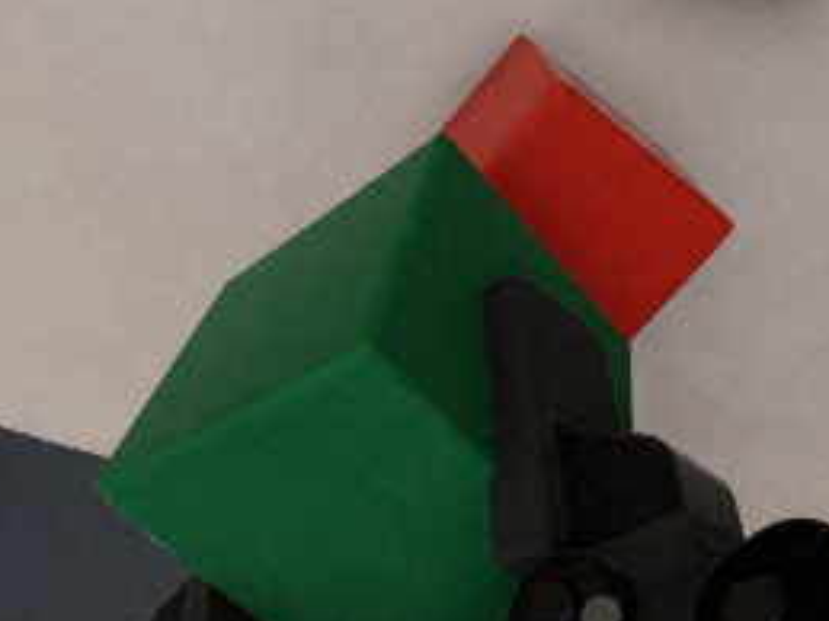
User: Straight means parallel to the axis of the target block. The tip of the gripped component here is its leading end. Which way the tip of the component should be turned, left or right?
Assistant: It should be turned to the left.
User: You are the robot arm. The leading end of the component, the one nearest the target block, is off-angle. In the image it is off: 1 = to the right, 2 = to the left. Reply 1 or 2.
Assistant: 1
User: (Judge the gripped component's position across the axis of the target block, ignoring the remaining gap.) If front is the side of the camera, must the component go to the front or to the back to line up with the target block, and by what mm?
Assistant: To the back, 9 mm.
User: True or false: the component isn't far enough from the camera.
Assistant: True
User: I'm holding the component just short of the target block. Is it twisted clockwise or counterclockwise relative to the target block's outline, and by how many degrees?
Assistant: Clockwise, 11 degrees.
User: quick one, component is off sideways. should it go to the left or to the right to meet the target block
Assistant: to the right
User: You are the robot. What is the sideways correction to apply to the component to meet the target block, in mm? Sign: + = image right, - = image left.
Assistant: +28 mm
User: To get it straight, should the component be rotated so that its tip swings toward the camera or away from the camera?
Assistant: Away from the camera
